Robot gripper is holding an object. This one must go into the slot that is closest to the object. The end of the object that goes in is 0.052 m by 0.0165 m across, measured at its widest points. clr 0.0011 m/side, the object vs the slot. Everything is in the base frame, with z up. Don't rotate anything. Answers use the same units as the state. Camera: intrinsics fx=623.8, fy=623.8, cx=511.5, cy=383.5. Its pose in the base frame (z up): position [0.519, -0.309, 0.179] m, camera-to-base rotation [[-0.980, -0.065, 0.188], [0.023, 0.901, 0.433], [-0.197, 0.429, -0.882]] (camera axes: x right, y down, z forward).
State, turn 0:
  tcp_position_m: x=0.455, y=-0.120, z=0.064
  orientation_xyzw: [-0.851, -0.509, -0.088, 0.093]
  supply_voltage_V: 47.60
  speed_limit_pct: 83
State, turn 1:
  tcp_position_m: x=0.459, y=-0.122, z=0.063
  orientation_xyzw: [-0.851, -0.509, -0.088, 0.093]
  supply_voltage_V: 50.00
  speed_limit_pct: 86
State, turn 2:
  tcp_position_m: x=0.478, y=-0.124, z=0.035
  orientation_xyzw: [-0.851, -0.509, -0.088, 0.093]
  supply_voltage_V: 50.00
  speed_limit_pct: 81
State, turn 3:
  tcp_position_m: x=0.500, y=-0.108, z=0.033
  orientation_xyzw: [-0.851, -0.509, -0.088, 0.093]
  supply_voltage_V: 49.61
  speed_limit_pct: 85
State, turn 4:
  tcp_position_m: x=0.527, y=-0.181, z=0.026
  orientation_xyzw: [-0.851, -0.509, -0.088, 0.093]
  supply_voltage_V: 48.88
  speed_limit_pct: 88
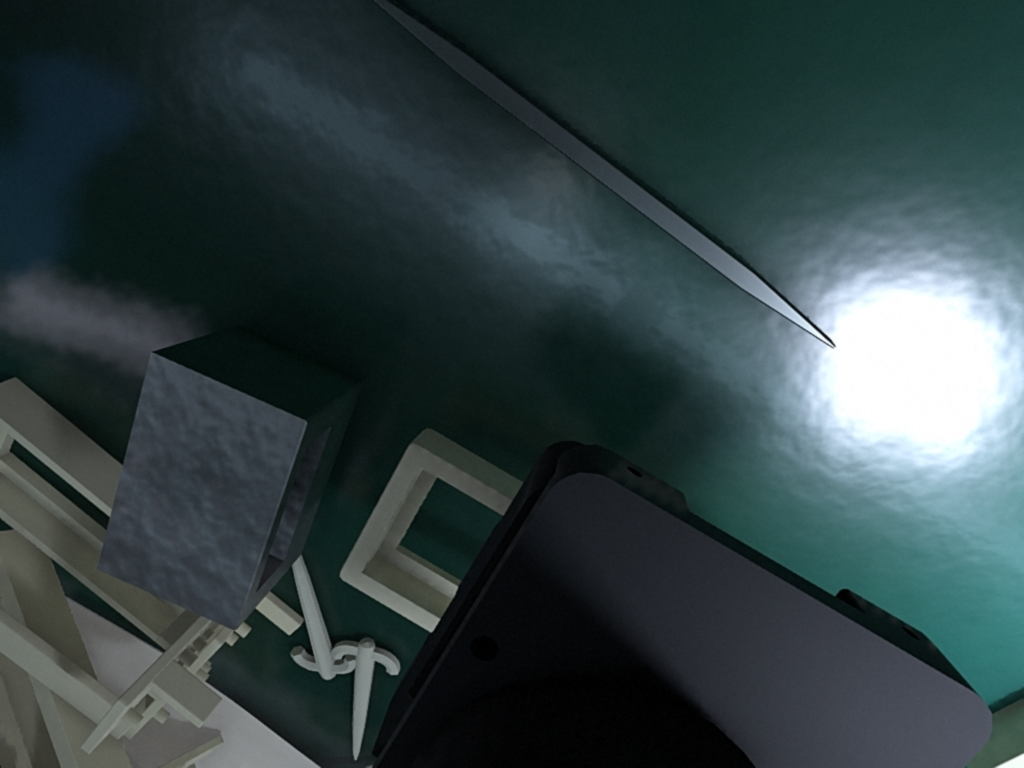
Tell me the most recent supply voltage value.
48.88 V
